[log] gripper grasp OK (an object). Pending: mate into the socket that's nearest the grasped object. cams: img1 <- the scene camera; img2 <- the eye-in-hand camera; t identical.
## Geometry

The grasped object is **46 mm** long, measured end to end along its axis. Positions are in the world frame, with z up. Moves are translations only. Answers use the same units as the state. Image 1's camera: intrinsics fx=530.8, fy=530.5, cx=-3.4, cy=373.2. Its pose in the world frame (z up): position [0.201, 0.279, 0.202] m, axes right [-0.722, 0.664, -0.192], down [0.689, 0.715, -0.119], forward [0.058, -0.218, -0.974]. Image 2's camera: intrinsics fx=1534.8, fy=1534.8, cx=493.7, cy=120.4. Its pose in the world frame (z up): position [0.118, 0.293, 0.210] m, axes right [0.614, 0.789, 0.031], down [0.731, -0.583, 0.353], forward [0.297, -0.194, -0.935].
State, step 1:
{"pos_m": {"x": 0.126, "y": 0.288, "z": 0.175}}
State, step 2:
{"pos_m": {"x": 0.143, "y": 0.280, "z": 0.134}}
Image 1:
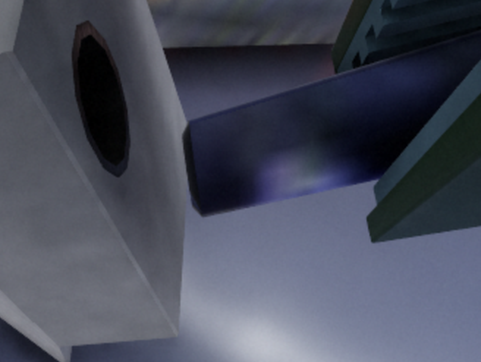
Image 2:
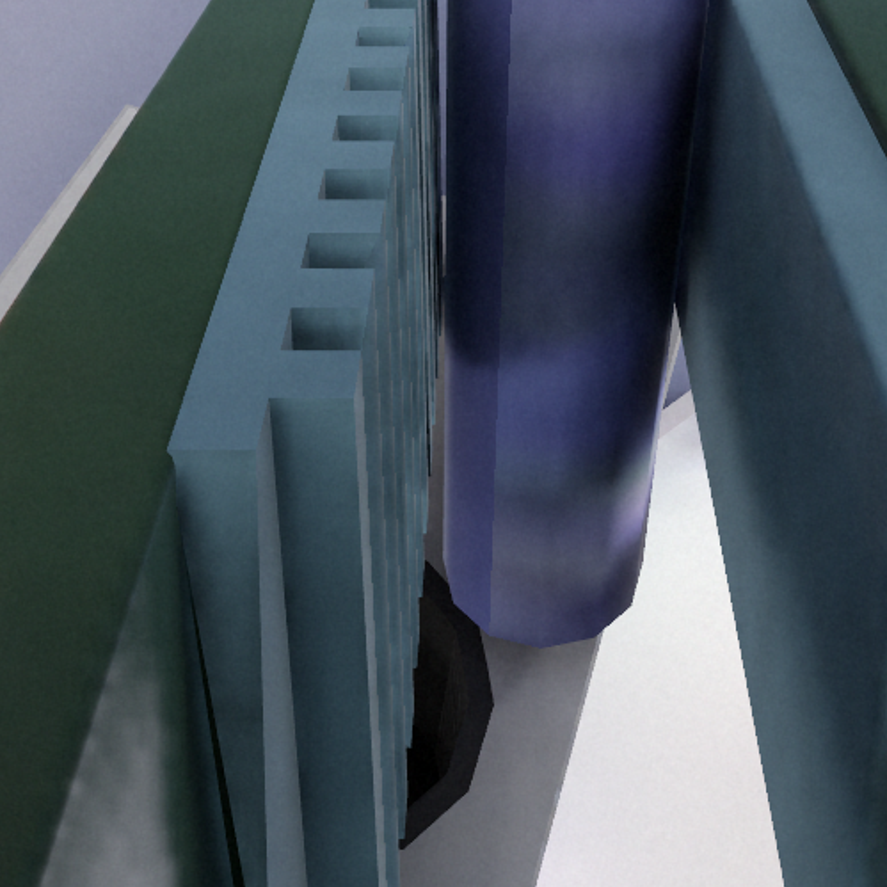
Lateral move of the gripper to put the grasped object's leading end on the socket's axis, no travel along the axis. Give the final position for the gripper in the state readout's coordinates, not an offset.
{"x": 0.136, "y": 0.271, "z": 0.137}

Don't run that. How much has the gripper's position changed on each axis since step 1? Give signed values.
{"x": 0.017, "y": -0.008, "z": -0.041}
